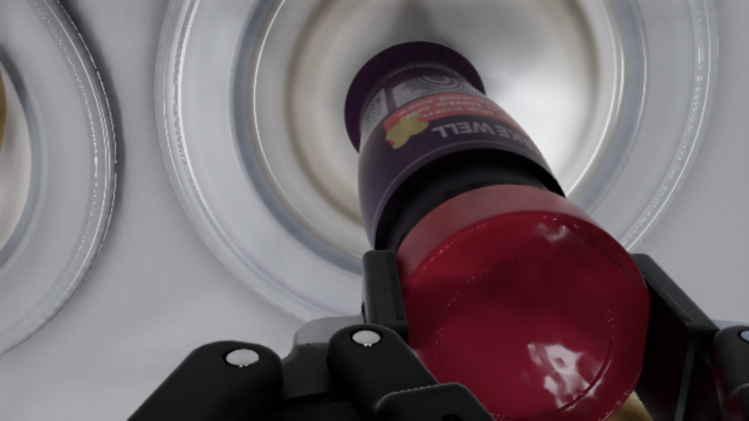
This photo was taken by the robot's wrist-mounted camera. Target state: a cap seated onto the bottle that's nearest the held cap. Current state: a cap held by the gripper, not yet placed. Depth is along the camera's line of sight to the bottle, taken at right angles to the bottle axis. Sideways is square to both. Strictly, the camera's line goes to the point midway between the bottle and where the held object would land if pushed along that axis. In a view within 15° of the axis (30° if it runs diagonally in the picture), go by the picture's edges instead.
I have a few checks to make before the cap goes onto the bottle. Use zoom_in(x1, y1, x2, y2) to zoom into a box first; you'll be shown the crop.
zoom_in(300, 60, 640, 400)
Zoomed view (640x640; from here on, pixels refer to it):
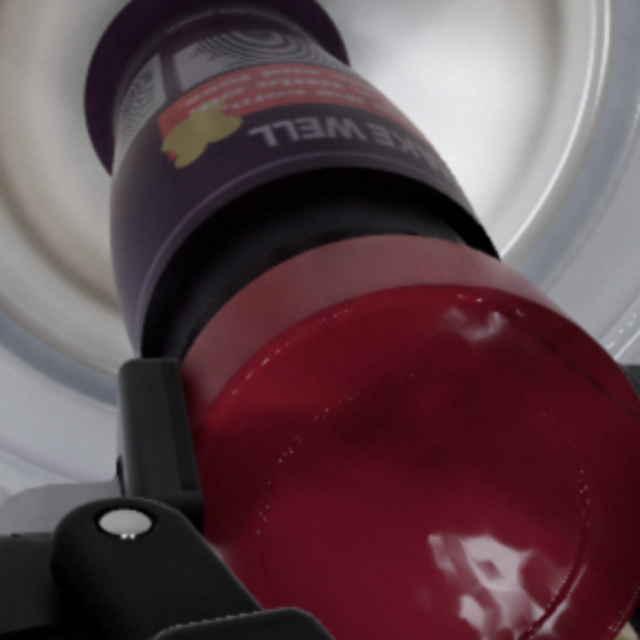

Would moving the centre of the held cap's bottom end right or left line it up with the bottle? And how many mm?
0.4 mm left

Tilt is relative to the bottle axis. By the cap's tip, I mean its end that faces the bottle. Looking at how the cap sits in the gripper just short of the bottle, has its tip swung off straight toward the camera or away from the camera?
Its tip has swung 10° away from the camera.
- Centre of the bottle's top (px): [348, 387]
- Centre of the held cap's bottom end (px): [380, 449]
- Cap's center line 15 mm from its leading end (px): [410, 505]
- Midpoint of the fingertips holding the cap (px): [376, 432]
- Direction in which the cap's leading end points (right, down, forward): [-0.05, -0.28, 0.96]
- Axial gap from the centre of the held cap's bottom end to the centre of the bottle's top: 13.9 mm
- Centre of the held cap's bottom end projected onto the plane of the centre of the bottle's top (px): [352, 386]
